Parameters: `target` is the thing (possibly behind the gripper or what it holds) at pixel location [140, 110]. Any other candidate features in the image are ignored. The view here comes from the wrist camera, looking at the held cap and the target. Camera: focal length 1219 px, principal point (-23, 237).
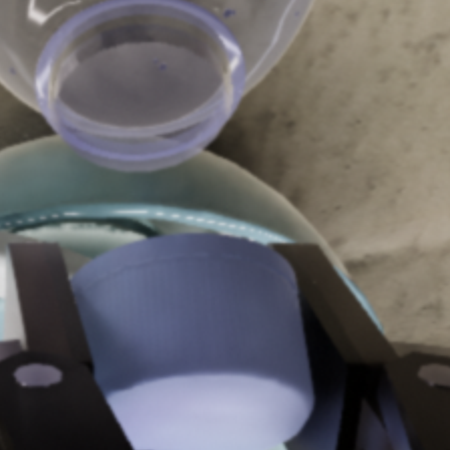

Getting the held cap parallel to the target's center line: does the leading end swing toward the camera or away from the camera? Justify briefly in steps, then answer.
Leading end at (177, 293)
10 mm back along its center line: (185, 362)
If it were straight, that would be at (183, 355)
The difference has a component of 8.9 px away from the camera
At about 4.77 px/mm, that's 8.9 / 4.77 = 1.9 mm
Its tail end leans asin(1.9 / 10) = 11° that way, so its leading end points toward the camera
=> away
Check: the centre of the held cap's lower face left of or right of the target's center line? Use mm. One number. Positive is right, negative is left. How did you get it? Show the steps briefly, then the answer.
Leading end at (177, 293), target at (140, 110)
Gap along the axis ≈ 29.7 mm
Pushed straight on, it lands at (163, 138)
Its miss has a component of 20.7 px right
Scale that way ≈ 6.95 px/mm
Offset = 20.7 / 6.95 = 3.0 mm
=> 3.0
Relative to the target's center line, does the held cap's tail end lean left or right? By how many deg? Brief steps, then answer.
Leading end at (177, 293)
10 mm back along its center line: (185, 362)
If it were straight, that would be at (183, 355)
The difference has a component of 2.4 px right
At about 8.06 px/mm, that's 2.4 / 8.06 = 0.3 mm
Its tail end leans asin(0.3 / 10) = 2° that way, so its leading end points left
=> 2° right
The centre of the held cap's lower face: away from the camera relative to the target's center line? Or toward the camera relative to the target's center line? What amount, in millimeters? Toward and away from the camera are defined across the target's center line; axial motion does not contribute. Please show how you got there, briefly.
Leading end at (177, 293), target at (140, 110)
Gap along the axis ≈ 29.7 mm
Pushed straight on, it lands at (163, 138)
Its miss has a component of 30.1 px away from the camera
Scale that way ≈ 5.09 px/mm
Offset = 30.1 / 5.09 = 5.9 mm
=> 5.9 mm away
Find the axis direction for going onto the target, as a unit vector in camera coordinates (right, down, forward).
[0.04, -0.74, 0.67]
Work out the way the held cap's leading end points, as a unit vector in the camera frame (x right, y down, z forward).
[-0.02, -0.85, 0.53]
